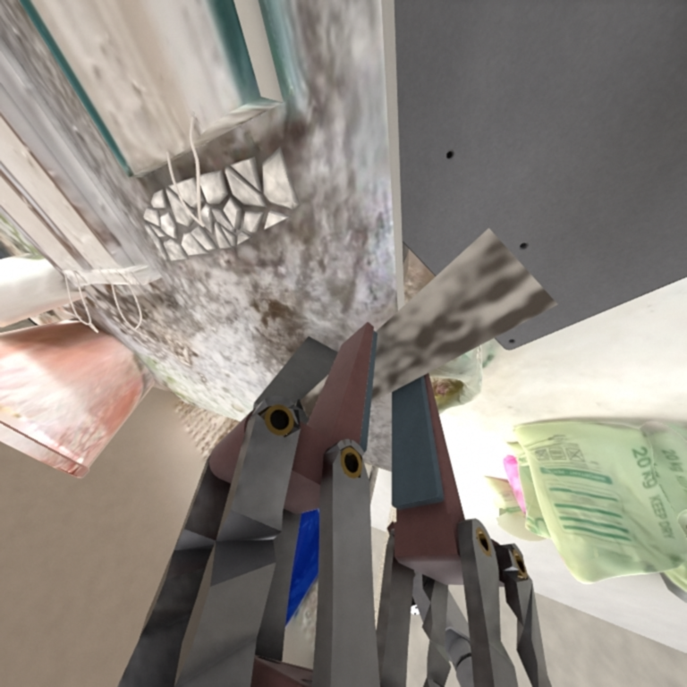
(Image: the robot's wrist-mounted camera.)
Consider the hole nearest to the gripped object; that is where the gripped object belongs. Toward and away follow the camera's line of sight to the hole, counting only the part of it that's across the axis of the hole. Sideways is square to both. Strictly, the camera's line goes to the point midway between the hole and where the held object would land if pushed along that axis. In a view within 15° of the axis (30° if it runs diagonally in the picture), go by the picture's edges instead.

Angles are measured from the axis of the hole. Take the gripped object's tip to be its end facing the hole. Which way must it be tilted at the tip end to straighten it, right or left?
right
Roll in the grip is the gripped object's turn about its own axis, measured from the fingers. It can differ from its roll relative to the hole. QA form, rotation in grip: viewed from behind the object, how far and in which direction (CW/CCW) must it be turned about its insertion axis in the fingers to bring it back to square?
22° CCW
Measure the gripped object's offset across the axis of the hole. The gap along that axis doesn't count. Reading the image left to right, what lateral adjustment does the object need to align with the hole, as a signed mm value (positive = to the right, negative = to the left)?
+3 mm
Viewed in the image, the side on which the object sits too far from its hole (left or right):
Left
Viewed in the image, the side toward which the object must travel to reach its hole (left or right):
Right
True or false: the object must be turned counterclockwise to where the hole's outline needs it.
True
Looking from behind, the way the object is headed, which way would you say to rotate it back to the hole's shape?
Counterclockwise.
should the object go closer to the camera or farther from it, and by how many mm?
farther from the camera, 7 mm
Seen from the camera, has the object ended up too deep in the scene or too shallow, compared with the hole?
Too shallow
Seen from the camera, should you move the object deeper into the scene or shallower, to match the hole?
Deeper
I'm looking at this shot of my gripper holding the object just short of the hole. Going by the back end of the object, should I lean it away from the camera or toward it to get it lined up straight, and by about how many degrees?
Toward the camera, 10°
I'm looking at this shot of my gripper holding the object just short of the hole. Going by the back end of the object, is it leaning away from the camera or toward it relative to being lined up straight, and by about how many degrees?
Away from the camera, 10°
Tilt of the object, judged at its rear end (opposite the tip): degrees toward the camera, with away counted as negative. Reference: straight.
-10°
